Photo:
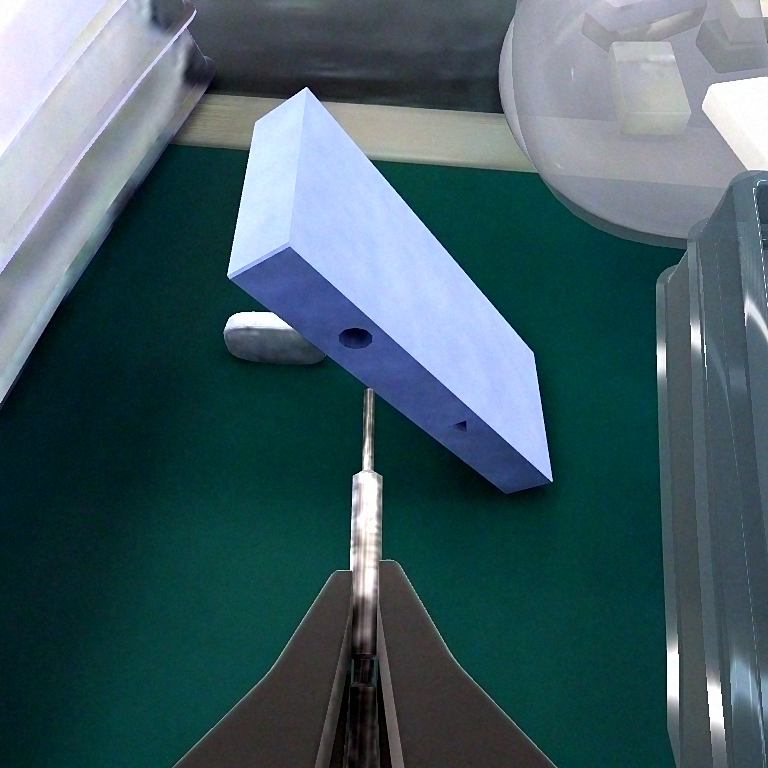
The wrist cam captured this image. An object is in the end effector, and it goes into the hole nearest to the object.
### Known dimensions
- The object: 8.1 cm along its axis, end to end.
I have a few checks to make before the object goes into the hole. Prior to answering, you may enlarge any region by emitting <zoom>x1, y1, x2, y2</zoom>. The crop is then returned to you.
<zoom>200, 160, 520, 480</zoom>
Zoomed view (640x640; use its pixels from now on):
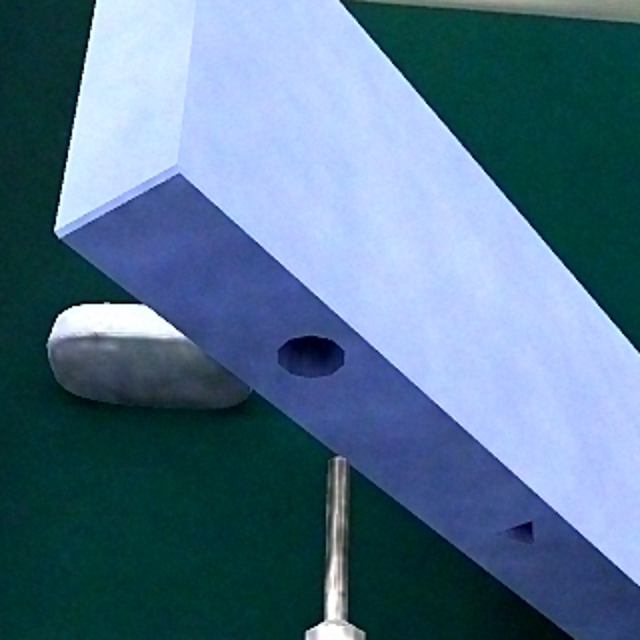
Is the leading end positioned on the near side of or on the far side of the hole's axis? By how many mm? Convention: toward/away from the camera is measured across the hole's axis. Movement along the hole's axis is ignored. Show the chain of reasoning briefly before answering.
Leading end at (338, 459), hole at (311, 357)
Gap along the axis ≈ 15.9 mm
Pushed straight in, it lands at (341, 336)
Its miss has a component of 21.4 px to the near side
Scale that way ≈ 5.63 px/mm
Offset = 21.4 / 5.63 = 3.8 mm
Final answer: 3.8 mm to the near side
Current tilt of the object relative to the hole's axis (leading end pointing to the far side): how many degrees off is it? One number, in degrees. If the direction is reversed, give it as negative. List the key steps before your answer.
Leading end at (338, 459)
10 mm back along its center line: (337, 548)
If it were straight, that would be at (337, 544)
The difference has a component of 4.9 px to the far side
At about 5.04 px/mm, that's 4.9 / 5.04 = 1.0 mm
Its back end leans asin(1.0 / 10) = 6° that way, so its leading end points to the near side
Final answer: -6
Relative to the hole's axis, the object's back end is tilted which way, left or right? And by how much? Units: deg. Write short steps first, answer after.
Leading end at (338, 459)
10 mm back along its center line: (337, 548)
If it were straight, that would be at (337, 544)
The difference has a component of 0.1 px right
At about 10.17 px/mm, that's 0.1 / 10.17 = 0.0 mm
Its back end leans asin(0.0 / 10) = 0° that way
Final answer: 0°
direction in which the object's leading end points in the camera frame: [0.01, -0.88, 0.47]
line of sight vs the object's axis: 62°
